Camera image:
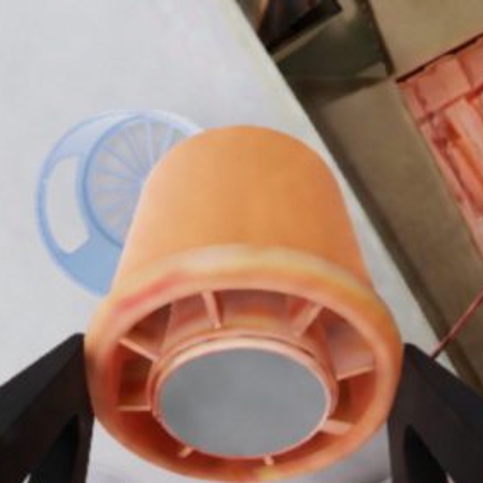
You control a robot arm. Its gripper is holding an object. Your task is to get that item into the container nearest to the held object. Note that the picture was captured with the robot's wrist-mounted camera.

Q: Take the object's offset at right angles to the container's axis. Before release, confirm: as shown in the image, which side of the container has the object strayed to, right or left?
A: Right
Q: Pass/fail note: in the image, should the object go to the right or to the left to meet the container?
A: To the left
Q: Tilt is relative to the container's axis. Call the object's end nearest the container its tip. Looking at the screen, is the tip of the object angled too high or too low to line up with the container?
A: Too high
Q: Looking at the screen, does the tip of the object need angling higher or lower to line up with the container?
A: Lower
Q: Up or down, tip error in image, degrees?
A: Up 23.3°
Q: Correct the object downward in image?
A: Yes
